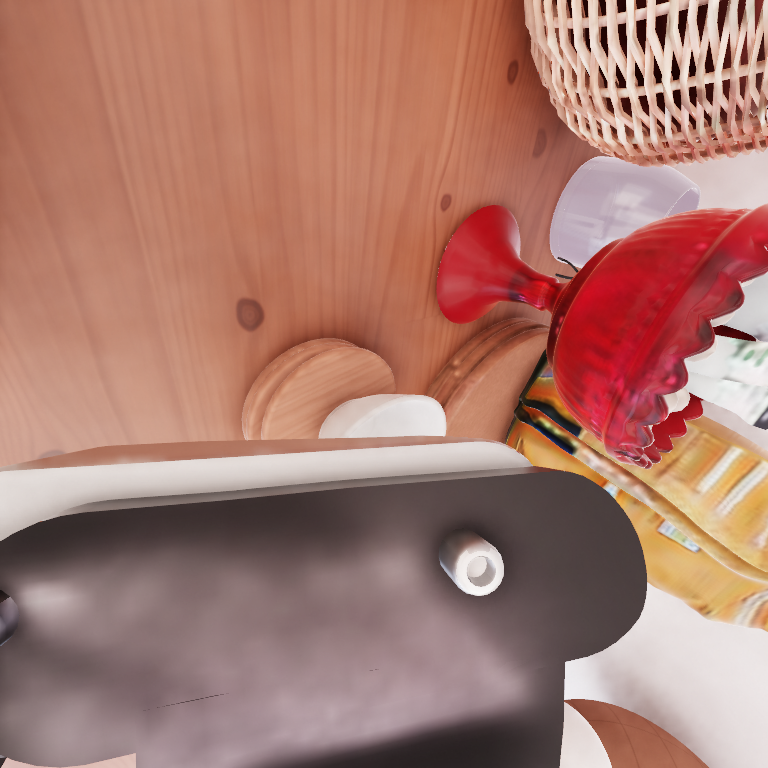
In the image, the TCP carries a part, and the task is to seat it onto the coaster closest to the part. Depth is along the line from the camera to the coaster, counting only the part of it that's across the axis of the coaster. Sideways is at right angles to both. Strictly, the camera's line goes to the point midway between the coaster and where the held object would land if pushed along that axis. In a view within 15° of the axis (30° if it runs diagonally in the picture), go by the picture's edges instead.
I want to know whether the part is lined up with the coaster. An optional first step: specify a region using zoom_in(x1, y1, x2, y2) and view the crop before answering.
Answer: zoom_in(210, 310, 440, 540)
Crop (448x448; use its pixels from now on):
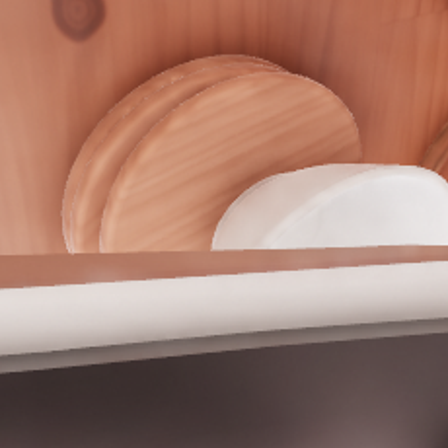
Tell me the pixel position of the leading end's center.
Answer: x=269, y=228
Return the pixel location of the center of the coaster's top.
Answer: x=248, y=211
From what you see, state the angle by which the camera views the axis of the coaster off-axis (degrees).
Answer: 47.9
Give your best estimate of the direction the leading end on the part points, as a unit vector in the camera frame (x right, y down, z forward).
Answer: [-0.60, -0.49, 0.64]
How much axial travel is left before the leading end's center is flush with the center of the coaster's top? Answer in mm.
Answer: 4.3 mm
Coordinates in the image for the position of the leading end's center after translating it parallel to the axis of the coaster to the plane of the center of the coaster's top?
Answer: x=261, y=220
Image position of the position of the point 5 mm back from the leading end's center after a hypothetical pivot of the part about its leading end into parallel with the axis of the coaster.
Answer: x=278, y=237
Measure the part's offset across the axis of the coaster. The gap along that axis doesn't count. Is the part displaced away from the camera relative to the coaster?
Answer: Yes
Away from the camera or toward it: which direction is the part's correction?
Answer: Toward the camera.
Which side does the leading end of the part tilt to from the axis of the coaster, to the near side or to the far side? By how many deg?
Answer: 1.0° to the near side
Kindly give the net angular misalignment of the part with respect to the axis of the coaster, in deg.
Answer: 1.0
